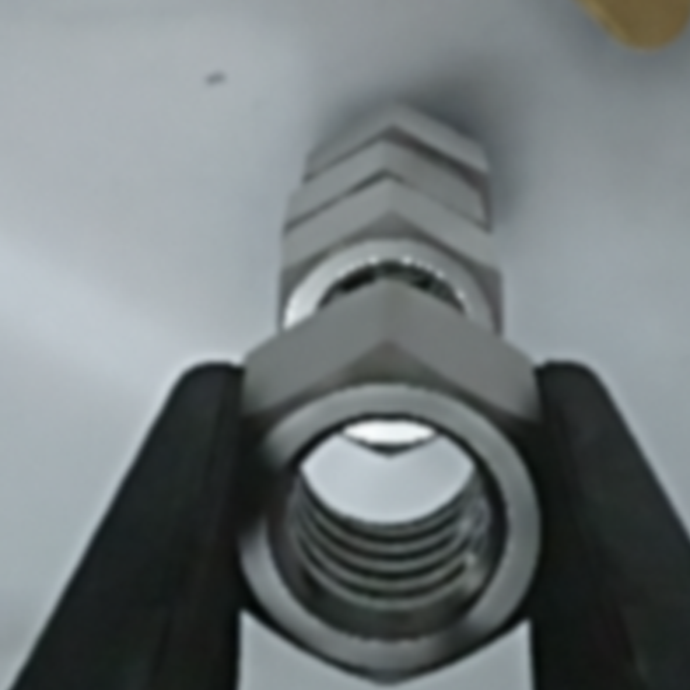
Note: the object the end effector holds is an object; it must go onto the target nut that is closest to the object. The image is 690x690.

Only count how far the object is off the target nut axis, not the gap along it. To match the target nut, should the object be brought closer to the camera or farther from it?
Farther
